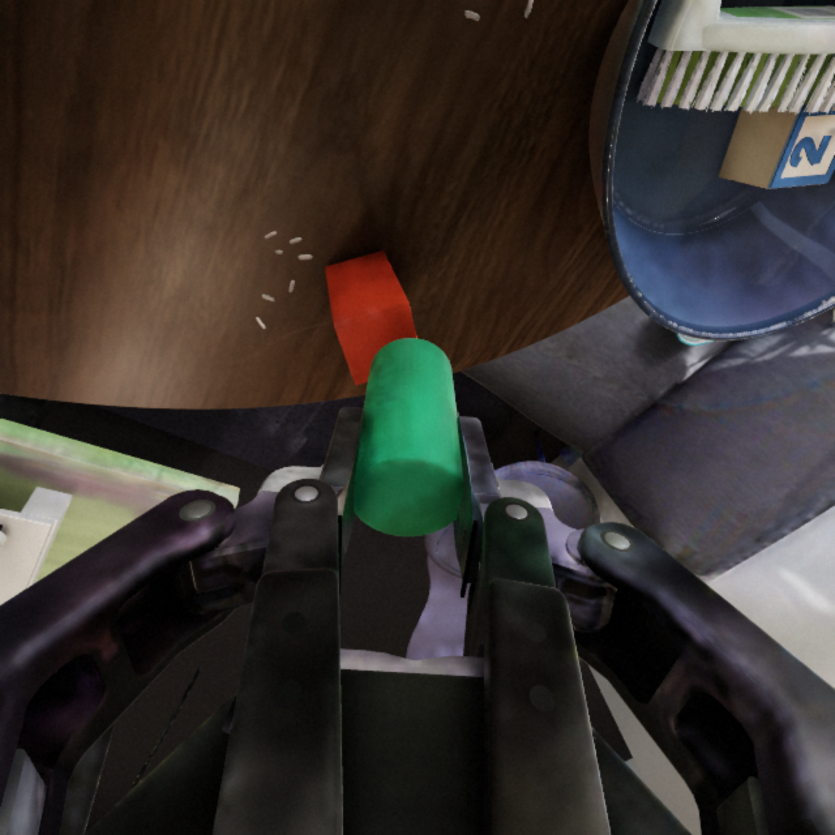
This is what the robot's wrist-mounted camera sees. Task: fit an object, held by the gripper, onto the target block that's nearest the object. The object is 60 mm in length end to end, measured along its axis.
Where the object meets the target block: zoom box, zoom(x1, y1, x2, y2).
zoom(290, 200, 630, 540)
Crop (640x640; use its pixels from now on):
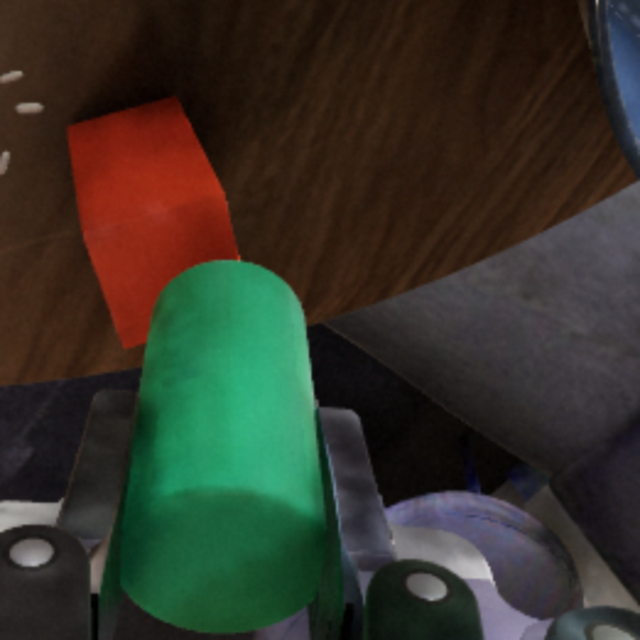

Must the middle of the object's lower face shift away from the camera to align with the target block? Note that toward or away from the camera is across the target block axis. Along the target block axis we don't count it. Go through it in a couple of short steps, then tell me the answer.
Leading end at [227, 326], target block at [171, 274]
Gap along the axis ≈ 18.6 mm
Pushed straight on, it lands at [210, 279]
Its miss has a component of 17.3 px away from the camera
Scale that way ≈ 4.32 px/mm
Offset = 17.3 / 4.32 = 4.0 mm
So: No

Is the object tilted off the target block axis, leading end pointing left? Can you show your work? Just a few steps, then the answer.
Leading end at [227, 326]
50 mm back along its center line: [223, 510]
If it were straight, that would be at [297, 509]
The difference has a component of 70.5 px left
At about 7.07 px/mm, that's 70.5 / 7.07 = 10.0 mm
Its tail end leans asin(10.0 / 50) = 12° that way, so its leading end points right
So: No

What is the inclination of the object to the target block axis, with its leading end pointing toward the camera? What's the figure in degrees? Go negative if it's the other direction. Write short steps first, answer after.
If it were straight, the object would be seen about 34° from end-on
It's seen about 31° from end-on
Its tail end leans 34 - 31 = 3° toward the camera, so its leading end points away from the camera
So: -3

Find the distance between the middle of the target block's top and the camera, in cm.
17.2 cm
